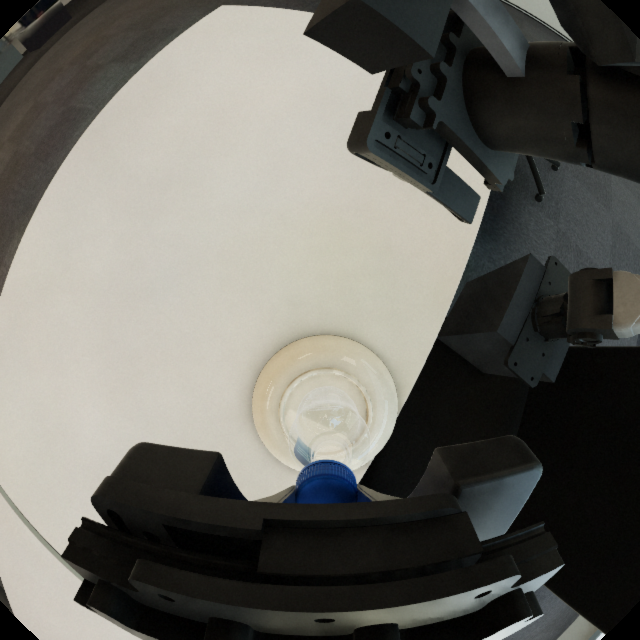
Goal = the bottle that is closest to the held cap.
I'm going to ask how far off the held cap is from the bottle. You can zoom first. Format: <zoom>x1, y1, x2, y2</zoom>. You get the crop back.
<zoom>290, 420, 400, 530</zoom>
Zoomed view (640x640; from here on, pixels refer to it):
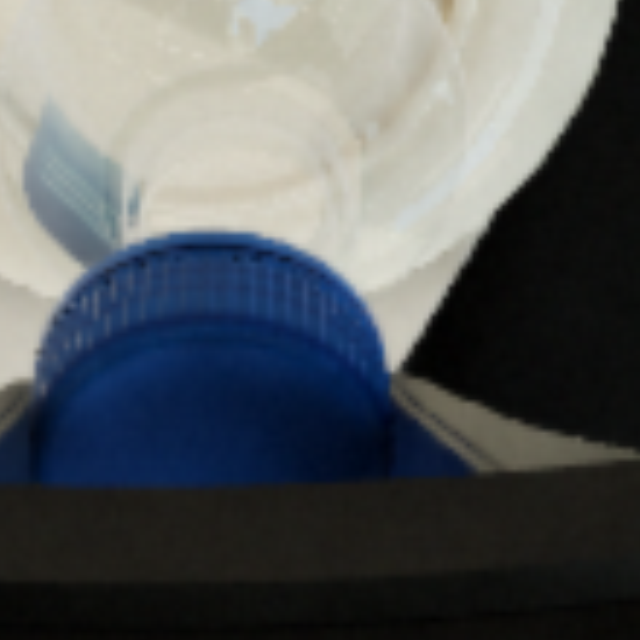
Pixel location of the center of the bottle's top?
(240, 242)
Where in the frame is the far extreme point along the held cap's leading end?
(221, 505)
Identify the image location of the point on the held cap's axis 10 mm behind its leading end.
(210, 433)
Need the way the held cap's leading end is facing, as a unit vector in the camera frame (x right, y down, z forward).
[0.03, -0.02, 1.00]
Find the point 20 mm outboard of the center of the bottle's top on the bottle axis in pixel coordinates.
(247, 316)
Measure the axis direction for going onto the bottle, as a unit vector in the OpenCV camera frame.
[0.00, 0.09, 1.00]
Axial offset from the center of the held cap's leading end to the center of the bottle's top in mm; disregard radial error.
34.7 mm
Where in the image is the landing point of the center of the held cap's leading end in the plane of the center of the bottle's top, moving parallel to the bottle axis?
(205, 235)
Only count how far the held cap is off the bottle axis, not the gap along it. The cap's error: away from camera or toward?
Toward the camera.
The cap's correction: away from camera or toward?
Away from the camera.
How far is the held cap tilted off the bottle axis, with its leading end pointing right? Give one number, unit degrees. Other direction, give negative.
1.8
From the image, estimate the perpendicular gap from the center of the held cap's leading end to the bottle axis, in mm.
4.0
